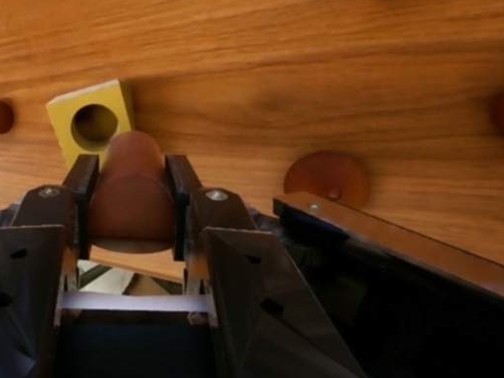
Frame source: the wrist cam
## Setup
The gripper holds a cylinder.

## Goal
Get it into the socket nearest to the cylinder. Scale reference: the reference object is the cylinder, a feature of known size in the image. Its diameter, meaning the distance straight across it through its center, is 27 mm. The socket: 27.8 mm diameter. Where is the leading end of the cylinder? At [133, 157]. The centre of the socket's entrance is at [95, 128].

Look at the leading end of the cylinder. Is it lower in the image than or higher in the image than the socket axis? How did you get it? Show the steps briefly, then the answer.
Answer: Leading end at [133, 157], socket at [95, 128]
Gap along the axis ≈ 27.5 mm
Pushed straight in, it lands at [129, 143]
Its miss has a component of 14.7 px down in the image
Scale that way ≈ 1.7 px/mm
Offset = 14.7 / 1.7 = 8.6 mm
Answer: Lower
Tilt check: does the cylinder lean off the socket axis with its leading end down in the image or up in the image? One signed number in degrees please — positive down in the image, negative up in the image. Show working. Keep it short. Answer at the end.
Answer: Leading end at [133, 157]
50 mm back along its center line: [132, 197]
If it were straight, that would be at [144, 199]
The difference has a component of 1.7 px up in the image
At about 2.61 px/mm, that's 1.7 / 2.61 = 0.7 mm
Its tail end leans asin(0.7 / 50) = 1° that way, so its leading end points down in the image
Answer: 1
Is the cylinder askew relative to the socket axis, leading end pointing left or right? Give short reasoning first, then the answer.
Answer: Leading end at [133, 157]
50 mm back along its center line: [132, 197]
If it were straight, that would be at [144, 199]
The difference has a component of 12.1 px left
At about 2.86 px/mm, that's 12.1 / 2.86 = 4.2 mm
Its tail end leans asin(4.2 / 50) = 5° that way, so its leading end points right
Answer: Right
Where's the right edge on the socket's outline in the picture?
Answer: [119, 128]
